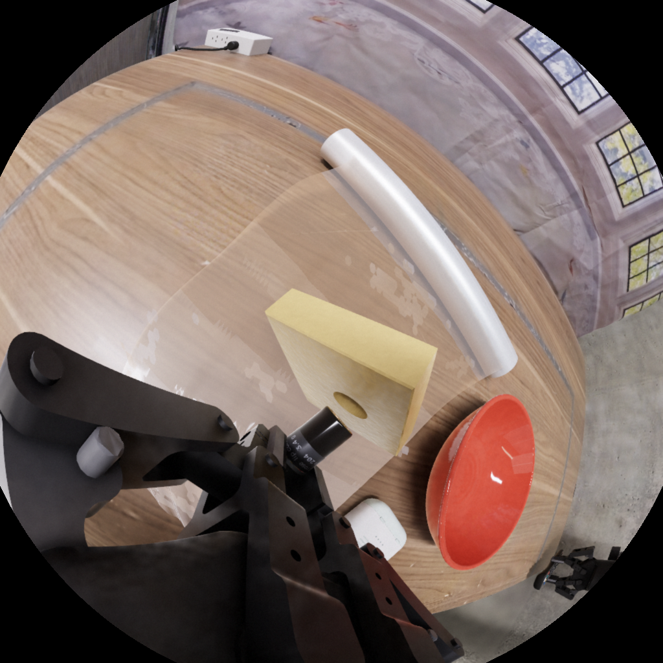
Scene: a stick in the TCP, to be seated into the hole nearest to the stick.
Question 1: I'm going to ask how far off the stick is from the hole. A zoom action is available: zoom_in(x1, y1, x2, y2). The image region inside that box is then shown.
zoom_in(260, 360, 410, 510)
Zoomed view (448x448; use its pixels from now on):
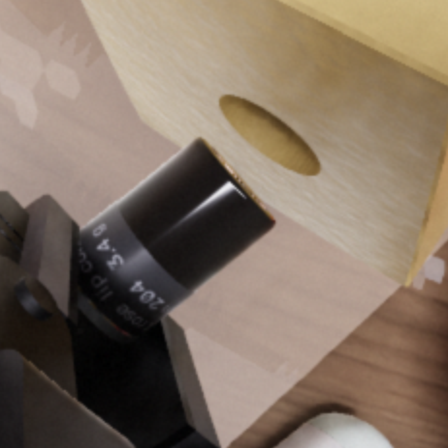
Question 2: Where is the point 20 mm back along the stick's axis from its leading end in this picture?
(138, 260)
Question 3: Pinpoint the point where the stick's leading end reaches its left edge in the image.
(201, 133)
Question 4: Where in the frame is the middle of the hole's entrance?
(268, 136)
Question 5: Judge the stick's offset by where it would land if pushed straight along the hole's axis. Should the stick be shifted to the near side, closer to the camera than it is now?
No
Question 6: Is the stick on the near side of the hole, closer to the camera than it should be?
Yes
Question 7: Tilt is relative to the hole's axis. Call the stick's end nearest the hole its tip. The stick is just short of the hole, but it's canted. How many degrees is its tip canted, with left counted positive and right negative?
-11°
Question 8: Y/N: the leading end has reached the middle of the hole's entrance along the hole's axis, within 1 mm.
No
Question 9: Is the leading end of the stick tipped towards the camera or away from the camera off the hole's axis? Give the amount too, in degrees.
16° towards
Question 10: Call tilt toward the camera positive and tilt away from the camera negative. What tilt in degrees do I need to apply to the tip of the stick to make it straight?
-16°
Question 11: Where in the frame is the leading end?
(240, 178)
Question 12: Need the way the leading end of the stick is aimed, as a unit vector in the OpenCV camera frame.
[0.76, -0.63, 0.17]
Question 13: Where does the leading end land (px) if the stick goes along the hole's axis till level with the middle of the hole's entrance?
(277, 130)
